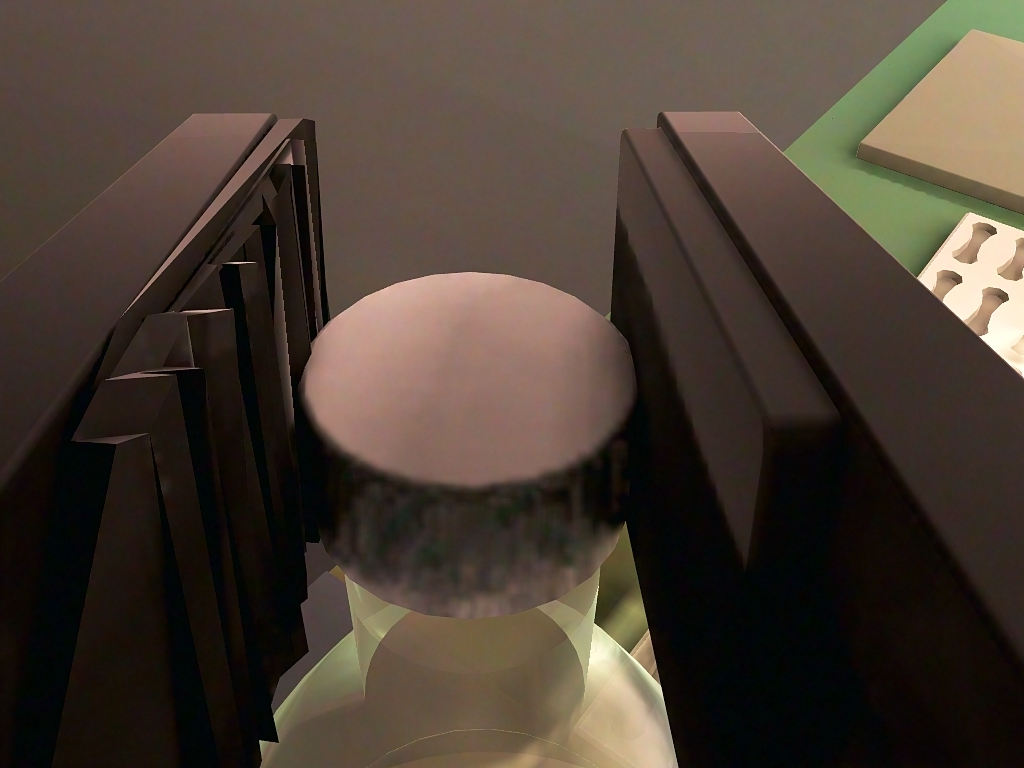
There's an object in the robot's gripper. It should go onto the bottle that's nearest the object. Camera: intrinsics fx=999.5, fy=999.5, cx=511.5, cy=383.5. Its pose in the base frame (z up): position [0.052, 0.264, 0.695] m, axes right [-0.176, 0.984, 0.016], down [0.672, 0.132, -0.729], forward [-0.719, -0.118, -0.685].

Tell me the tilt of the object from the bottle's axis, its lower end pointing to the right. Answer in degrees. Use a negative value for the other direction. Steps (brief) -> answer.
Lower end at [471, 497]
10 mm back along its center line: [470, 405]
If it were straight, that would be at [469, 409]
The difference has a component of 1.1 px to the right
At about 13.57 px/mm, that's 1.1 / 13.57 = 0.1 mm
Its rear end leans asin(0.1 / 10) = 1° that way, so its lower end points to the left
Final answer: -1

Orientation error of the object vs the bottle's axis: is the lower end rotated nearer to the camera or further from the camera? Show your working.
Lower end at [471, 497]
10 mm back along its center line: [470, 405]
If it were straight, that would be at [469, 409]
The difference has a component of 4.0 px further from the camera
At about 9.52 px/mm, that's 4.0 / 9.52 = 0.4 mm
Its rear end leans asin(0.4 / 10) = 2° that way, so its lower end points nearer to the camera
Final answer: Nearer

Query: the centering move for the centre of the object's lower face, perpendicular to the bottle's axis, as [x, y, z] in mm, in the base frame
[-0.2, 0.0, 0.0]

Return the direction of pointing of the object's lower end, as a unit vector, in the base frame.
[0.04, 0.00, -1.00]

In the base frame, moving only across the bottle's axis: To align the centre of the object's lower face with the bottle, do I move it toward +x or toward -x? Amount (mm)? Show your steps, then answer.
Move to the right ≈ 0.1 mm, along [-0.22, 0.98, 0.00]
Move further from the camera ≈ 0.2 mm, along [-0.98, -0.22, 0.00]
x: 0.1 × -0.22 + 0.2 × -0.98 = -0.2 mm
Final answer: -x, 0.2 mm

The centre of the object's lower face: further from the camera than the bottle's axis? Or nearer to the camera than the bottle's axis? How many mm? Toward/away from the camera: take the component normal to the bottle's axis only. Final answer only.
Nearer, 0.2 mm

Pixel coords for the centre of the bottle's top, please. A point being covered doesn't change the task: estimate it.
[473, 559]

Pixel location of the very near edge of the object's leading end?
[473, 627]

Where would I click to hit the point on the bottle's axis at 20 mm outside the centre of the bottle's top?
[470, 392]

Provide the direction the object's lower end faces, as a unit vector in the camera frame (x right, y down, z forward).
[-0.02, 0.76, 0.65]

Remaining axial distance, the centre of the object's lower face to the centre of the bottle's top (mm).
8.4 mm

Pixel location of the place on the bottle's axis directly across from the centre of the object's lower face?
[471, 496]

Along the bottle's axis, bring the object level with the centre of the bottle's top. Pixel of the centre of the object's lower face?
[472, 561]
